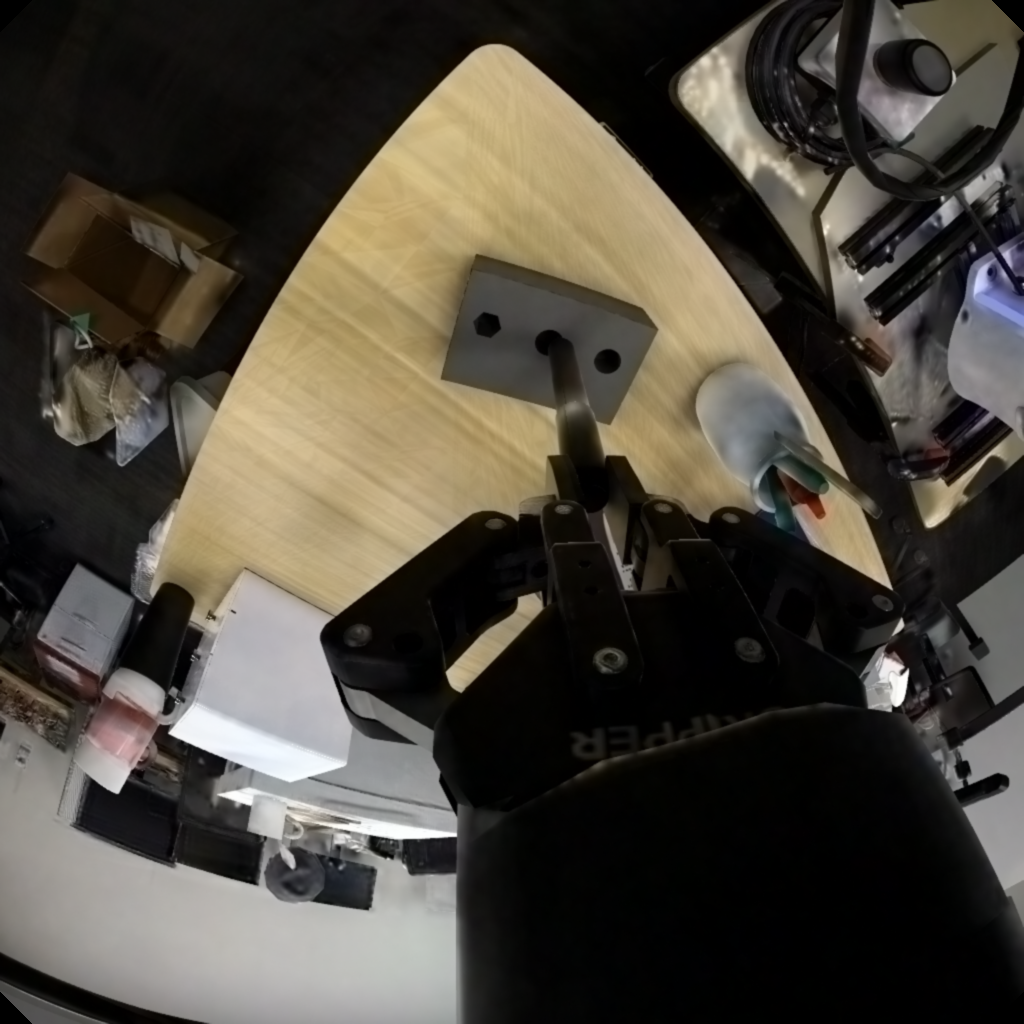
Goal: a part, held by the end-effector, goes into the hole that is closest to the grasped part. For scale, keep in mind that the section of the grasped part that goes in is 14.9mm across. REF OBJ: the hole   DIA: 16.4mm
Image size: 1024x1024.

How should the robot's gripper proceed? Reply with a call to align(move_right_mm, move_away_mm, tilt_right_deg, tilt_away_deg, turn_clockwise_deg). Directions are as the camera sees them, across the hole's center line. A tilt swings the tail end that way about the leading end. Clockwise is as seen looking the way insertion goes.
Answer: align(-5.7, -4.4, 1, 2, 0)
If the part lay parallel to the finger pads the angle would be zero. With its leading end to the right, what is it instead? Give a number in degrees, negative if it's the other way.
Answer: 2
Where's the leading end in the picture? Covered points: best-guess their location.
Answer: (560, 349)
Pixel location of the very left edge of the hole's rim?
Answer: (535, 345)
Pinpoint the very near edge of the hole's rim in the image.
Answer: (546, 330)
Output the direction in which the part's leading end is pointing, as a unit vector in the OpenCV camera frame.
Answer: [0.01, -0.65, 0.76]
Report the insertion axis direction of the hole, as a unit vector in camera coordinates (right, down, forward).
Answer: [-0.01, -0.68, 0.73]
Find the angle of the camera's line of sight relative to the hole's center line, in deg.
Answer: 23°
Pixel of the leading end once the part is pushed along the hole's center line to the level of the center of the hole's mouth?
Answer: (560, 347)
